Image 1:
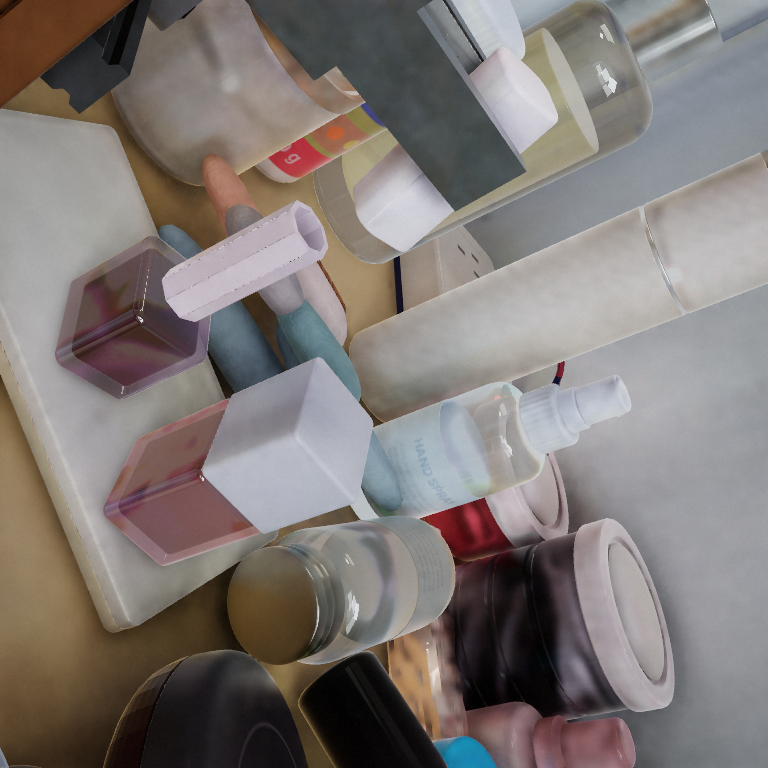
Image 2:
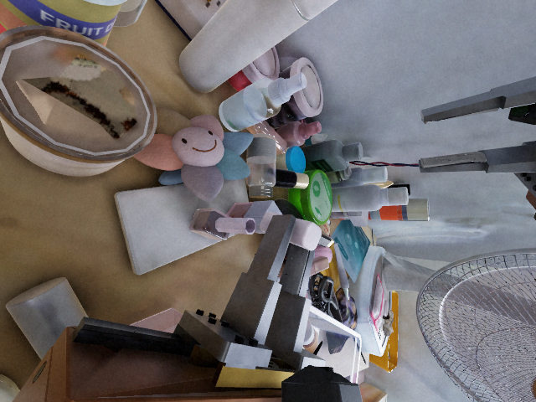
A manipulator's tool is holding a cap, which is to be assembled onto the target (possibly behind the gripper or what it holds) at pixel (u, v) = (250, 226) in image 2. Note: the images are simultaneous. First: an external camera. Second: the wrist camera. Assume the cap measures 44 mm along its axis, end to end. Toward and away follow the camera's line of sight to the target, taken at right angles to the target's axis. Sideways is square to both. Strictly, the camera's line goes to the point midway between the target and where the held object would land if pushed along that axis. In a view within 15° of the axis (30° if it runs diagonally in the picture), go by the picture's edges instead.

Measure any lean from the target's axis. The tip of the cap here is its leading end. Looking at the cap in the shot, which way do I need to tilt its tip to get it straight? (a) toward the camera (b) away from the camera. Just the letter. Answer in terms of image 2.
a

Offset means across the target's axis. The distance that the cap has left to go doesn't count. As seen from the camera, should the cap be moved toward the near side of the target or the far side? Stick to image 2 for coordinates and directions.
near

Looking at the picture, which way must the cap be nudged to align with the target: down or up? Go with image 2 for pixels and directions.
Down

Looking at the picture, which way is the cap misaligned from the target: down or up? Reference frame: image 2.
Up

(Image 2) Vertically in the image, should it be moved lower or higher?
Lower

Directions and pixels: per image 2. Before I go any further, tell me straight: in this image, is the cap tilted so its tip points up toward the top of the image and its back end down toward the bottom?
Yes

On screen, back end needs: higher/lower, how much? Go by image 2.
Higher, 10.1°
